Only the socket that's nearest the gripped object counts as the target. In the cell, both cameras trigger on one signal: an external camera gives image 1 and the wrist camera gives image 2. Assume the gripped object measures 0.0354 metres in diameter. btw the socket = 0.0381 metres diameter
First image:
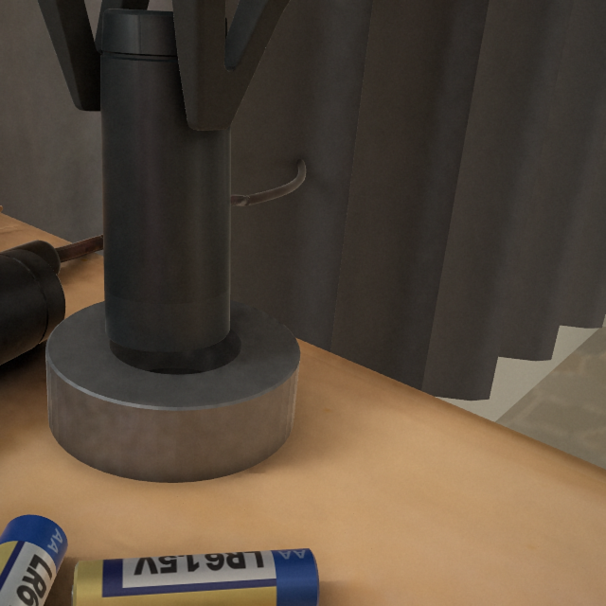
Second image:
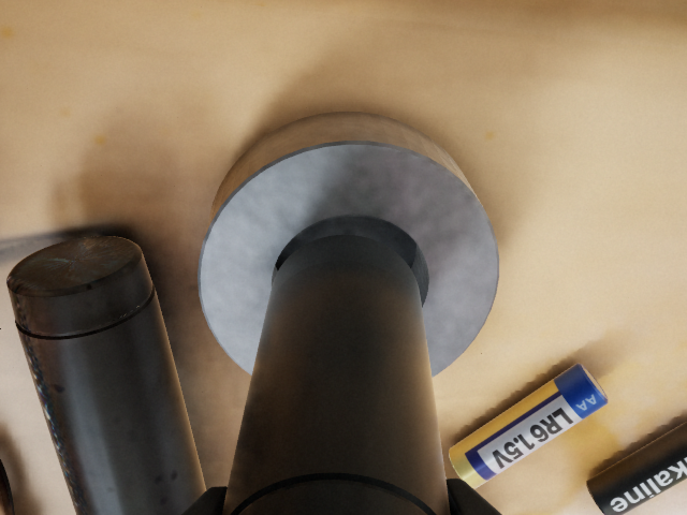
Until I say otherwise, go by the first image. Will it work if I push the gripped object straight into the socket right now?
No. Tilt the gripped object's back end 2° to the right and 6° nearer to the camera, pivoting on its leading end. Shift the gripped object 2 mm to the right. Then guide it straight in.

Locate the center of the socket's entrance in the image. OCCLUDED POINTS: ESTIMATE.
(176, 342)

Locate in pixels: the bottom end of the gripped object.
(168, 329)

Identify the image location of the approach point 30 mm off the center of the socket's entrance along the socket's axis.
(179, 246)

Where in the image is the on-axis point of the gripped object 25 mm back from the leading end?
(167, 245)

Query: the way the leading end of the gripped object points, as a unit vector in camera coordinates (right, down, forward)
[-0.04, 0.95, 0.32]

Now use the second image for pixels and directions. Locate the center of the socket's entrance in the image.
(350, 286)

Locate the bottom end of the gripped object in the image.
(345, 302)

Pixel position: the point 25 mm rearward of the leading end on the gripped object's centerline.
(342, 361)

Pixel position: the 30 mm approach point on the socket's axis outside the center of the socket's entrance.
(361, 361)

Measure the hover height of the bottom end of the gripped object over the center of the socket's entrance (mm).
4

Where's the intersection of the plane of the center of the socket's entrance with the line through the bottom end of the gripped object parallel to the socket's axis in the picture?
(344, 293)

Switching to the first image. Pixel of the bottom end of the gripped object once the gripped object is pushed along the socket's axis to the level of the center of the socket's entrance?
(167, 342)

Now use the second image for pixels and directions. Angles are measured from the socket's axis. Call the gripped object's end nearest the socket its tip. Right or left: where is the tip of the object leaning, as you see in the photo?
right
